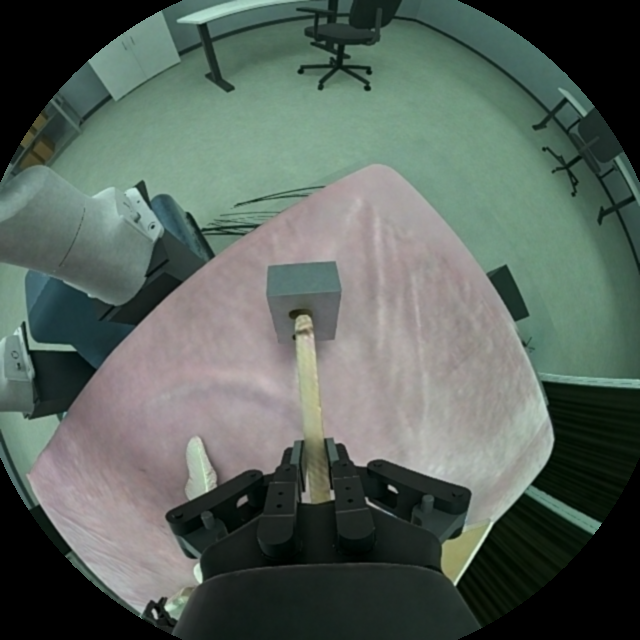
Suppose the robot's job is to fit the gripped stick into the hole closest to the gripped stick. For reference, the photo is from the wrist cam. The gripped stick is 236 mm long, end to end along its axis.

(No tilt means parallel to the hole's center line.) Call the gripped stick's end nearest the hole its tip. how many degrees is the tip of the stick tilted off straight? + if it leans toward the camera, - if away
+11°
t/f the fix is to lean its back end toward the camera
true
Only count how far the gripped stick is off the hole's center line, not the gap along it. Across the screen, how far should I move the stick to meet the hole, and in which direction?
2.3 mm to the left
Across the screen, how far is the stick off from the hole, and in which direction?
2.3 mm to the right
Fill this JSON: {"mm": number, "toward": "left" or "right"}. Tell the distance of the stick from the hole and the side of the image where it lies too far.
{"mm": 2.3, "toward": "right"}
